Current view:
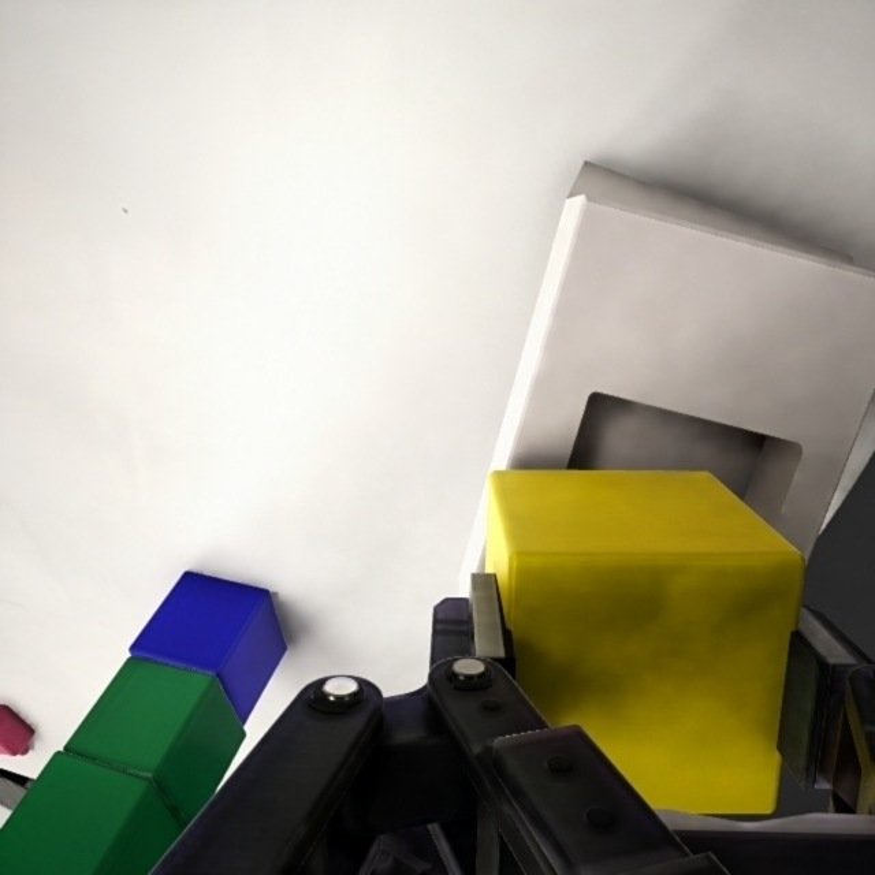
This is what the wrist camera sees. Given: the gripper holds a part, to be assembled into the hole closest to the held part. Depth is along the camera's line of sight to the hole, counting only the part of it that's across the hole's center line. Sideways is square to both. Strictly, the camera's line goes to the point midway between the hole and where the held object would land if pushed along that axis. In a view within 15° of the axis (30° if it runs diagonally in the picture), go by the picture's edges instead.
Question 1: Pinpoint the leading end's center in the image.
x=593, y=574

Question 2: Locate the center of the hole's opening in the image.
x=663, y=521

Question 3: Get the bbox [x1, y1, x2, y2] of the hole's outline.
[527, 389, 806, 644]

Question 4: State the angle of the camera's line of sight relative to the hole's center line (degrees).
24.3

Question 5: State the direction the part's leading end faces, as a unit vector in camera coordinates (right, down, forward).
[0.01, -0.24, 0.97]

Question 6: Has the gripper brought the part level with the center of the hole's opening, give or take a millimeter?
No

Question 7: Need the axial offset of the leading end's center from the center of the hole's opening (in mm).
5

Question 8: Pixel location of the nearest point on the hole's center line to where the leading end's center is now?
x=668, y=529

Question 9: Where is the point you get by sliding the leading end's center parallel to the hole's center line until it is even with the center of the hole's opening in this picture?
x=590, y=565

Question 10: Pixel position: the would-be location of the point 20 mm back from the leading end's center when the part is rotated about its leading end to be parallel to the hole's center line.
x=610, y=614

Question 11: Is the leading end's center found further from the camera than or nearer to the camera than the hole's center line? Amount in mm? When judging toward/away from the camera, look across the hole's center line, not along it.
1 mm further

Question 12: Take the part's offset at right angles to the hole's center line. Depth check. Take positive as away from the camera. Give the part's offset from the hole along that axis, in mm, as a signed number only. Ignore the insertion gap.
+1

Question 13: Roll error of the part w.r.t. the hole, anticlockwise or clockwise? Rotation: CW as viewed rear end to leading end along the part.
Anticlockwise

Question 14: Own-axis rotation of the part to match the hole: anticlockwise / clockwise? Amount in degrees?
13.9° clockwise

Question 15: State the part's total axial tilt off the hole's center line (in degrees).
0.6
